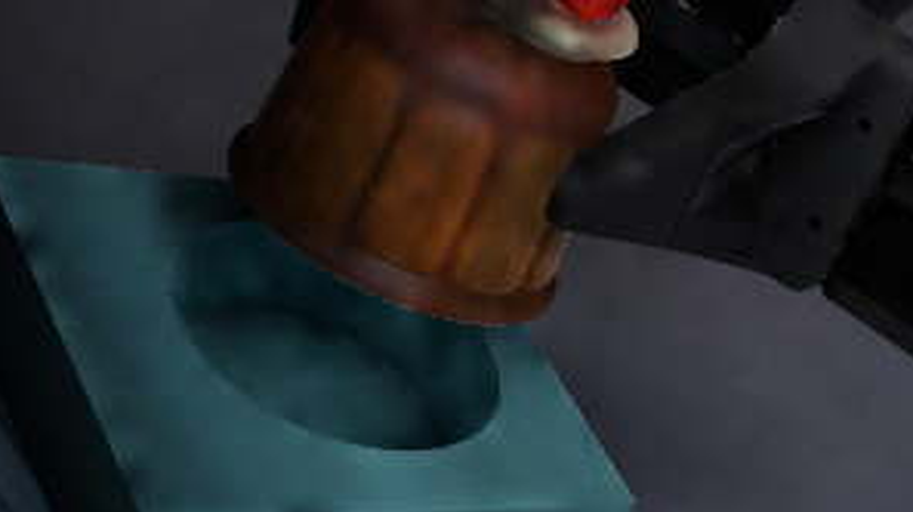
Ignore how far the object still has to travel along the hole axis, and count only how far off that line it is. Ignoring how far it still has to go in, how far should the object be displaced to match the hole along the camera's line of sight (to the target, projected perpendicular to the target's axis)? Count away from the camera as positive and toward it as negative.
-5 mm

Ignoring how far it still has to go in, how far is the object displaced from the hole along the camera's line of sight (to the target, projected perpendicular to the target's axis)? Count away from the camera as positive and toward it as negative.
+5 mm

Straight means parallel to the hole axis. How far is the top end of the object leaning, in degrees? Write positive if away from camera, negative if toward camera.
+8°

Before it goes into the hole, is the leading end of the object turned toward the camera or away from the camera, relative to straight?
toward

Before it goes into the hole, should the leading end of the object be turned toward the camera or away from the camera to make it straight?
away
